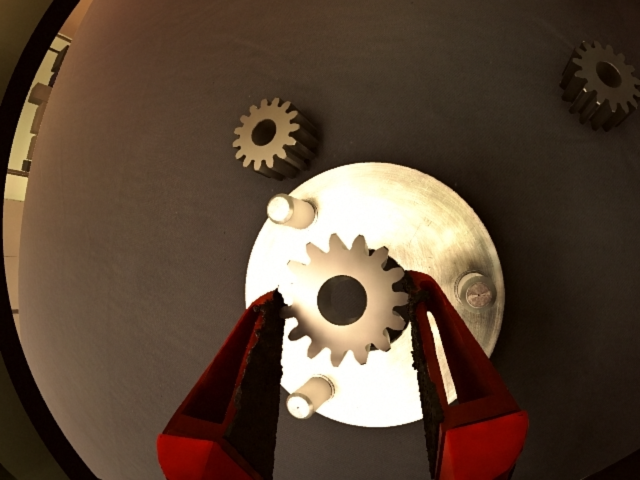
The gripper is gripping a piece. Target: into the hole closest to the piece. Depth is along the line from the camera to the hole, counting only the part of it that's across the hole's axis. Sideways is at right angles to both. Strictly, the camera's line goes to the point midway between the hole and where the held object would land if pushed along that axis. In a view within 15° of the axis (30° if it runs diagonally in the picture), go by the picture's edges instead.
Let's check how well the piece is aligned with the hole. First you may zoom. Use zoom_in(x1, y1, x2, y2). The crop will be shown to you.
zoom_in(260, 170, 520, 430)
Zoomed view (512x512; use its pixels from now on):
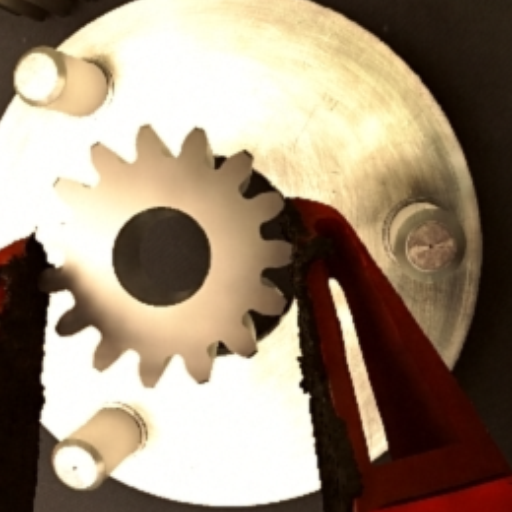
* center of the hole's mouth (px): [199, 257]
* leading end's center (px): [177, 253]
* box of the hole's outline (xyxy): [104, 154, 301, 356]
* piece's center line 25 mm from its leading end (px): [161, 256]
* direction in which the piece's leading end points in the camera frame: [0.20, 0.16, 0.97]
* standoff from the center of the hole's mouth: 31.4 mm
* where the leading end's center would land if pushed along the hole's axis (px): [216, 238]

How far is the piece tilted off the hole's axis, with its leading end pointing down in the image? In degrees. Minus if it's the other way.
1

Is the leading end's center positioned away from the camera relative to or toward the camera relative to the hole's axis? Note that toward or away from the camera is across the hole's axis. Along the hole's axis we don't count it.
toward

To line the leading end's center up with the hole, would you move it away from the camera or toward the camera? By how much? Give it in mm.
away, 5.8 mm

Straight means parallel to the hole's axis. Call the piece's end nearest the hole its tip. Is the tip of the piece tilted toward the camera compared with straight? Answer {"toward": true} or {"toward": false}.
{"toward": false}

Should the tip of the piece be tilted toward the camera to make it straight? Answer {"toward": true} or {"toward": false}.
{"toward": true}
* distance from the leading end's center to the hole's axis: 6.4 mm
